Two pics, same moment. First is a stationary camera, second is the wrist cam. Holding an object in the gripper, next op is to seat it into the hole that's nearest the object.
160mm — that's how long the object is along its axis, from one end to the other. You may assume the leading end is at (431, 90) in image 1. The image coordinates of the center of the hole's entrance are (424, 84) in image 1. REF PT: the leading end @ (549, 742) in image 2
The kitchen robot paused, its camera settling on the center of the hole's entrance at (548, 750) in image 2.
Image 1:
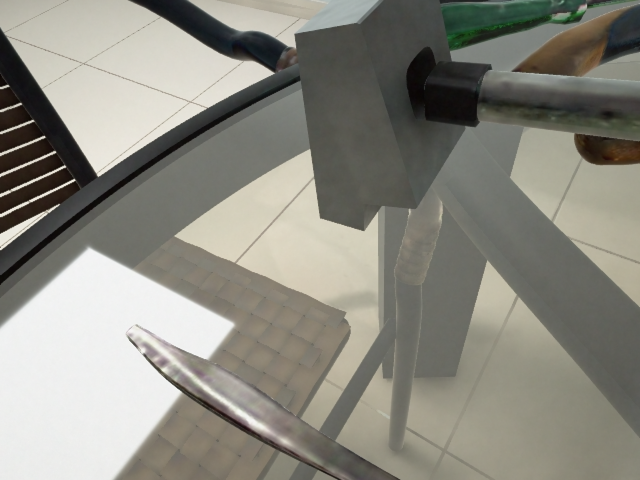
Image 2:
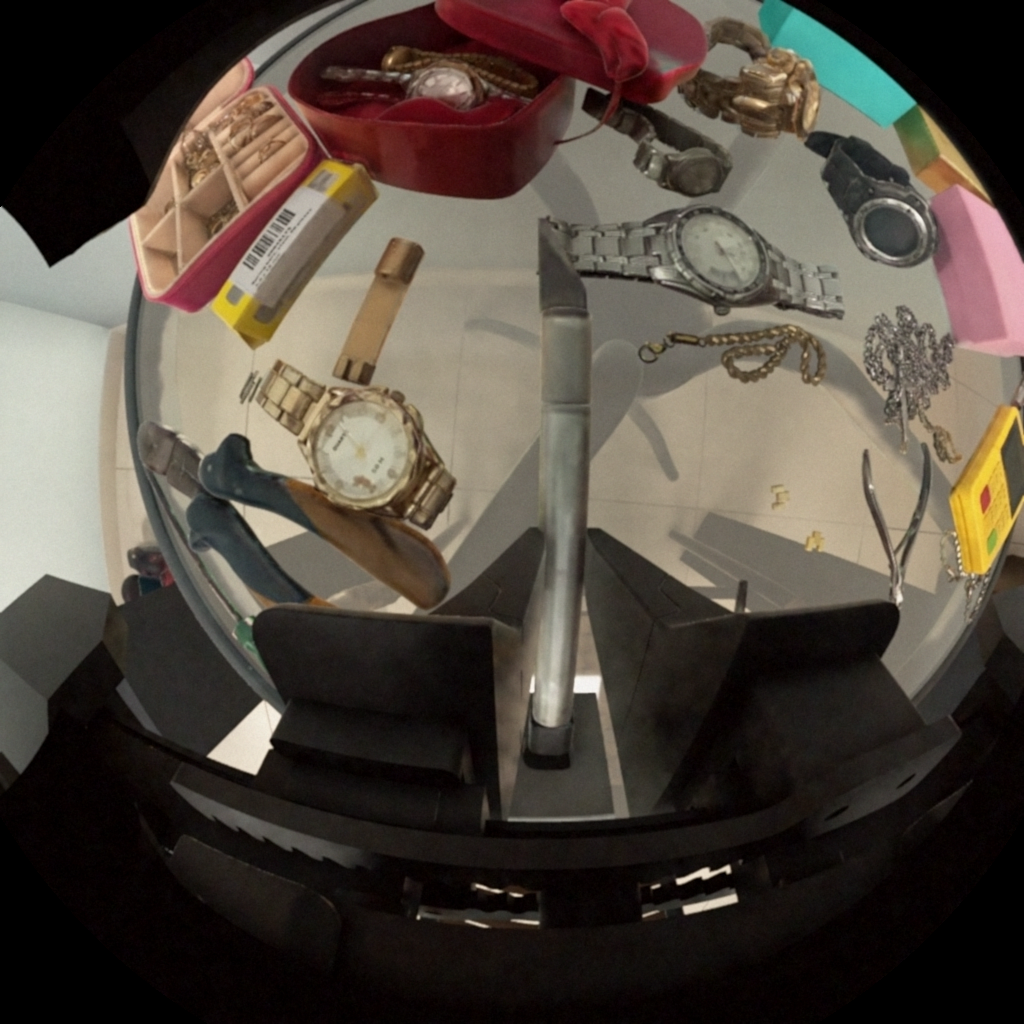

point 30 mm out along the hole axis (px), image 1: (540, 75)
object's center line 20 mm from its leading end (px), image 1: (506, 98)
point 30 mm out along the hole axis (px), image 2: (557, 698)
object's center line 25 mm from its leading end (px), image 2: (553, 689)
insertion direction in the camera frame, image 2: [-0.03, 0.90, 0.43]
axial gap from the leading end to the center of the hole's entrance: 1.8 mm
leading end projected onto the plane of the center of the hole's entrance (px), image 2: (549, 745)
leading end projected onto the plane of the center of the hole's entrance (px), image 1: (425, 91)

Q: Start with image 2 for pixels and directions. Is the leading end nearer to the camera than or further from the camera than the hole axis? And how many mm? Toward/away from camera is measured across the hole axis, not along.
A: 2.0 mm further

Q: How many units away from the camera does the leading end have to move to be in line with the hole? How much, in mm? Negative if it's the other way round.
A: -2.0

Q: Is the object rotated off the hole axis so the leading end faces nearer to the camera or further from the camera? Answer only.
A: nearer

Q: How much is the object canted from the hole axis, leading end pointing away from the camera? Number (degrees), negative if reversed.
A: -10

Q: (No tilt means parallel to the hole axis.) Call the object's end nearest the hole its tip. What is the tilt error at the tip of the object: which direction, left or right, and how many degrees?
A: Right, 3°

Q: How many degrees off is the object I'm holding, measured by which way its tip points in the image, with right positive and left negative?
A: 3°

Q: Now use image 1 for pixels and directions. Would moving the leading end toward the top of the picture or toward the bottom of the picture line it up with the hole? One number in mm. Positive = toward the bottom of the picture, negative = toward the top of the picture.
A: -1.9

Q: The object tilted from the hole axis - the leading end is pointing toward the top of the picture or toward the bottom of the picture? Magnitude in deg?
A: 9 degrees up

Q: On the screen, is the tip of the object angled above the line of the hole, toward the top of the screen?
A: Yes
